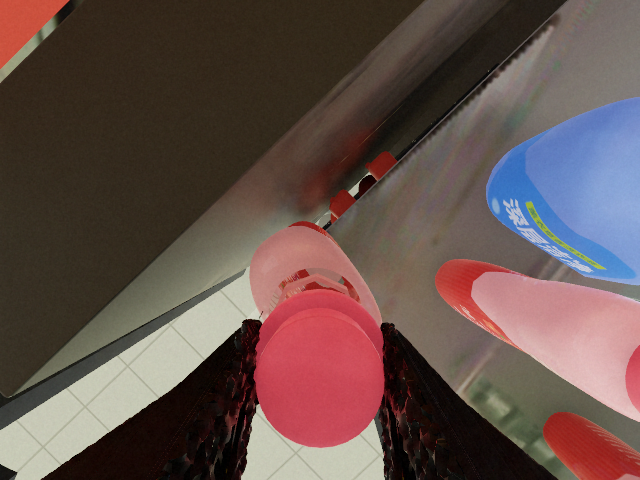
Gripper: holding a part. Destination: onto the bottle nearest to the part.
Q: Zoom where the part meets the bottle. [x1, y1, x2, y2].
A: [200, 240, 410, 450]
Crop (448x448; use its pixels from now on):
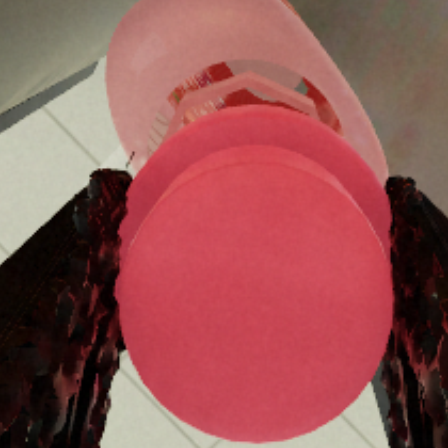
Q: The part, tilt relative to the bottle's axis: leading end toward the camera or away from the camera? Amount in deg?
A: 7° away
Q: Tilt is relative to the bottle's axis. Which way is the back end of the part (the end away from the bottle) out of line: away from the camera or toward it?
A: Toward it
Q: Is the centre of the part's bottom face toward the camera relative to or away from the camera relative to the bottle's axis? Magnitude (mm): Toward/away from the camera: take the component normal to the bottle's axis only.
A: 4.2 mm away
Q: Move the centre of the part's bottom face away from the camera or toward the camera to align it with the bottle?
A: Toward
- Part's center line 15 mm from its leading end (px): (256, 269)
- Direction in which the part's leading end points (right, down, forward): [0.00, 0.09, 1.00]
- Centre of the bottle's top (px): (245, 171)
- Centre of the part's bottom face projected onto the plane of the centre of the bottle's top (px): (256, 197)
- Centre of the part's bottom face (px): (256, 239)
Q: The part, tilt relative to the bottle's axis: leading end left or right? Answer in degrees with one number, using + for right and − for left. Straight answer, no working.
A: 0
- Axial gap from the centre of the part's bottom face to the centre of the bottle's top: 18.3 mm
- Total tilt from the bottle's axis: 7°
